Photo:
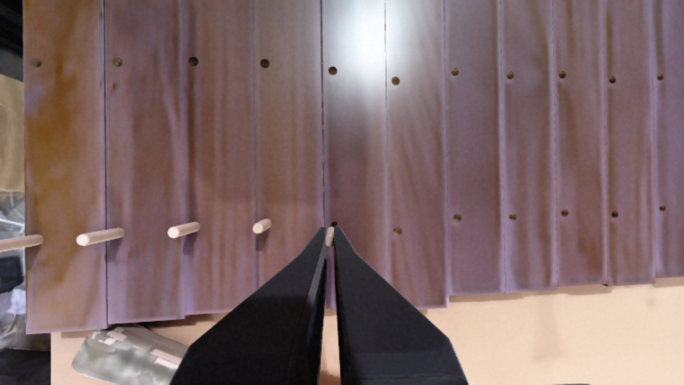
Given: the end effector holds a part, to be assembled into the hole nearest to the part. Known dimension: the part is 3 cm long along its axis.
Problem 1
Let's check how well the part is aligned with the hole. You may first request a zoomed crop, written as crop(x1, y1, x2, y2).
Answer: crop(280, 190, 380, 290)
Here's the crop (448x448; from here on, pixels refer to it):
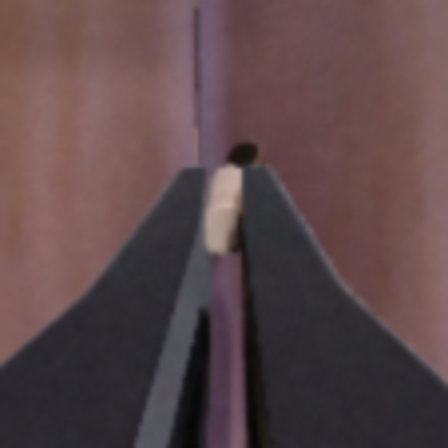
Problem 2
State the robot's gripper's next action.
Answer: Swing the part's tail end 4.2° to the right, pivoting on its leading end. Move the part 2.4 mm to the right and 2.8 mm toward the top of the picture. Then push it straight in.
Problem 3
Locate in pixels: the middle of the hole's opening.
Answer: (246, 162)
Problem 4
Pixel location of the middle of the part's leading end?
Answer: (229, 186)
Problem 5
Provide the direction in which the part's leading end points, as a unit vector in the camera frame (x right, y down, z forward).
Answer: [-0.03, 0.02, 1.00]
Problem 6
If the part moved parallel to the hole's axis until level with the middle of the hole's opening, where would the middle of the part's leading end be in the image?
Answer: (228, 183)
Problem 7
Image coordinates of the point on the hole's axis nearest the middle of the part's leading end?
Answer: (247, 164)
